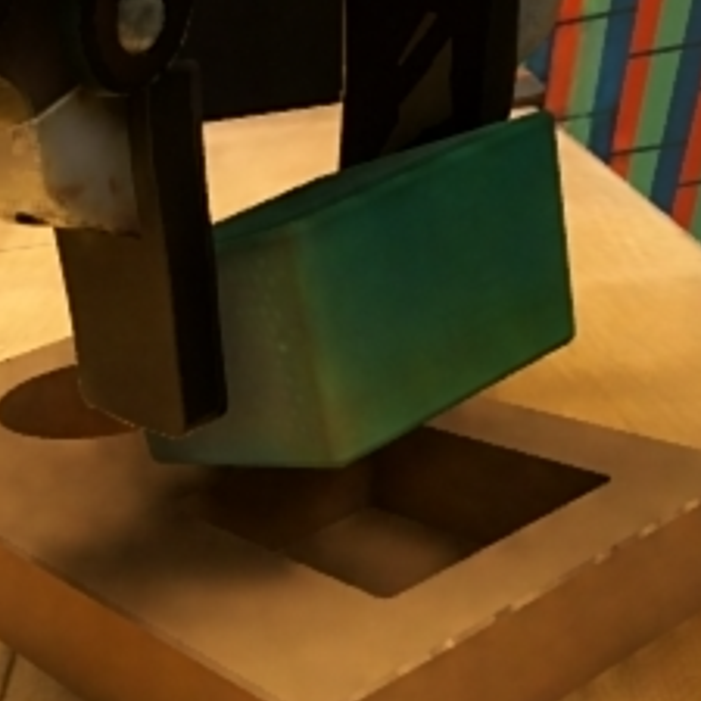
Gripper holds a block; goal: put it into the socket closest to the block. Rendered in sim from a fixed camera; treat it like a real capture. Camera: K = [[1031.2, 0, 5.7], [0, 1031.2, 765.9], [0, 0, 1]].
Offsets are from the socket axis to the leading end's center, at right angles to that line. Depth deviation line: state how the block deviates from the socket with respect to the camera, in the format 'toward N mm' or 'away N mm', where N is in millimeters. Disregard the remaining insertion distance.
away 1.6 mm

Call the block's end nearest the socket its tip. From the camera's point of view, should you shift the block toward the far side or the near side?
The near side

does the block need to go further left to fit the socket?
no

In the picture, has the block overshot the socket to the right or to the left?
It has overshot to the left.

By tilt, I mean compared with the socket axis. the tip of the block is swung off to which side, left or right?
right

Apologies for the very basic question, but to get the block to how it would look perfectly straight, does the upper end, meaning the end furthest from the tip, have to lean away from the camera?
No
